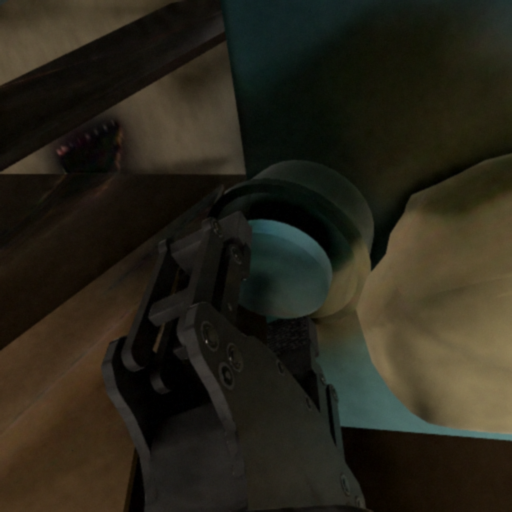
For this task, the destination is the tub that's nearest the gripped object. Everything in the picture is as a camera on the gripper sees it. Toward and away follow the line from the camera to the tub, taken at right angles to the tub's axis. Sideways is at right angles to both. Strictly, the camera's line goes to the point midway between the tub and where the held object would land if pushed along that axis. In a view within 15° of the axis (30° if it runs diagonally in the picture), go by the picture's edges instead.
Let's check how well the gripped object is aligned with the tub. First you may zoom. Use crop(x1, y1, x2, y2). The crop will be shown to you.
crop(150, 80, 450, 380)
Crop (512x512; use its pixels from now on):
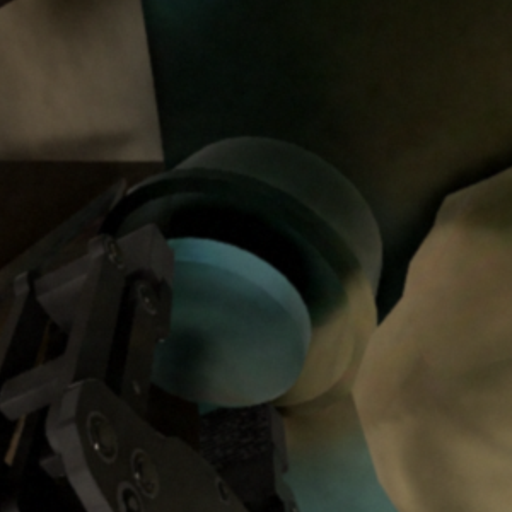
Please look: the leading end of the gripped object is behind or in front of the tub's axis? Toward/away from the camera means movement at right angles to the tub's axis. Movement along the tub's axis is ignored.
In front
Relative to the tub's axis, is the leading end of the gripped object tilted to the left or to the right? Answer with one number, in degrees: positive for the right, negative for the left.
-8
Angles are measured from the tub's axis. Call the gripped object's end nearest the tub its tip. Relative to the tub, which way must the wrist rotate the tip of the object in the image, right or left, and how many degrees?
Right, 8 degrees
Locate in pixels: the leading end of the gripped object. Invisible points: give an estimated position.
[214, 309]
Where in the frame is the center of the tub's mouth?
[225, 307]
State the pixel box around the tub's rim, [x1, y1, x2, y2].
[108, 193, 354, 406]
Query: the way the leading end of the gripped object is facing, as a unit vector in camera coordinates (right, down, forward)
[0.30, -0.68, 0.67]
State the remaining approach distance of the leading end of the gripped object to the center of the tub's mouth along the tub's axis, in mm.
13.0 mm
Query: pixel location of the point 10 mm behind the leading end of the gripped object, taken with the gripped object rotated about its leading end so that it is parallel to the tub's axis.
[195, 338]
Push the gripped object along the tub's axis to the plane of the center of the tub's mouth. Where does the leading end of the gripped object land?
[237, 275]
